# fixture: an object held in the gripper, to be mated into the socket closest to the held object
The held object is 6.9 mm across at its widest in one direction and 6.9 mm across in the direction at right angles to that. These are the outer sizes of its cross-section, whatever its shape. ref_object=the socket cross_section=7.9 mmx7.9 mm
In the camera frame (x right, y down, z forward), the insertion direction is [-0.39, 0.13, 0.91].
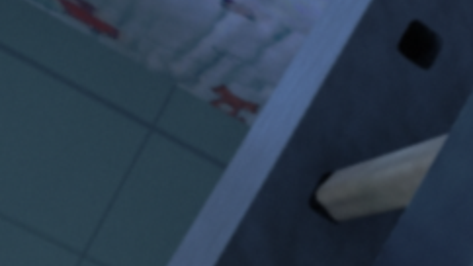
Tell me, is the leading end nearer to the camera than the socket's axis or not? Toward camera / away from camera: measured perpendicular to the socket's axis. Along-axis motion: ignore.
yes

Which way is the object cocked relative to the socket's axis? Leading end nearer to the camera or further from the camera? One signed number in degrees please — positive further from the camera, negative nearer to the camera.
-1

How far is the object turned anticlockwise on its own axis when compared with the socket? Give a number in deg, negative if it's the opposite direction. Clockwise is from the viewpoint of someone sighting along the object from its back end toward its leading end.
-15

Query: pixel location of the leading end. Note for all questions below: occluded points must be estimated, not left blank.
[335, 197]

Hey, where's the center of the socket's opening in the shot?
[334, 198]

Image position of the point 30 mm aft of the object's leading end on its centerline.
[411, 176]

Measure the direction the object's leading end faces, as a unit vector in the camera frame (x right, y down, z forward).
[-0.41, 0.12, 0.91]

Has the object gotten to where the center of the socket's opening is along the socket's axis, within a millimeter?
no

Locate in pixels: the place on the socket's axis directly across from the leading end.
[354, 192]

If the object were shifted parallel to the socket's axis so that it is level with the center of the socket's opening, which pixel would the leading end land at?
[315, 203]
